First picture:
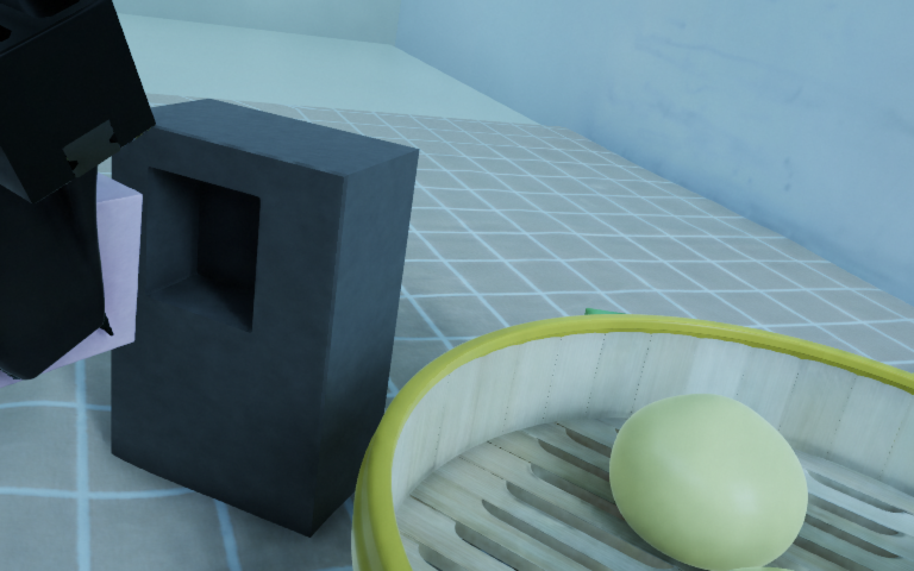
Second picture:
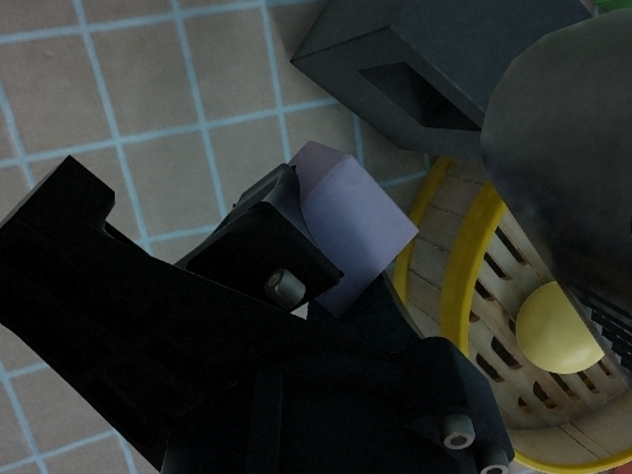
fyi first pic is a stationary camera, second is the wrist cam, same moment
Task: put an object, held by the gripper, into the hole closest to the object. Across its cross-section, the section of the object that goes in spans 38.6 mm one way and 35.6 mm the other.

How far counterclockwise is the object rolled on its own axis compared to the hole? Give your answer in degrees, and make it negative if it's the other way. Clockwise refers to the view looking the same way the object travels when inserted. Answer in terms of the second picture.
-4
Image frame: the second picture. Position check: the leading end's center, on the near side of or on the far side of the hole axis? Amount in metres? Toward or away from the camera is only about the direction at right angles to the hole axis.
near side, 0.011 m
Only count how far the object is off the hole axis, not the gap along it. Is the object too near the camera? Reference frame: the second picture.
Yes
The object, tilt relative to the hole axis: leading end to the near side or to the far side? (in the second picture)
far side
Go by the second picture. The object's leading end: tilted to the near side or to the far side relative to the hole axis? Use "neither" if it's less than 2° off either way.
far side
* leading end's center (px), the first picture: (92, 243)
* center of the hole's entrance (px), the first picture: (200, 250)
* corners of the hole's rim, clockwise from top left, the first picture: (147, 165), (260, 197), (251, 333), (145, 297)
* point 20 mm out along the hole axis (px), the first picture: (151, 269)
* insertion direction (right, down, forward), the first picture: [0.37, -0.29, 0.88]
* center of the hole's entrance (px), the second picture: (415, 99)
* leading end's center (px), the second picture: (362, 181)
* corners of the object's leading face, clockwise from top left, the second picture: (308, 138), (353, 151), (422, 229), (368, 203)
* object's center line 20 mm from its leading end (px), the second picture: (322, 225)
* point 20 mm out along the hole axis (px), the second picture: (384, 146)
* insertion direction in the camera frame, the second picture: [0.55, -0.84, -0.04]
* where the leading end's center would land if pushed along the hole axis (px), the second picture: (421, 91)
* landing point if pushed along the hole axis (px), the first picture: (189, 211)
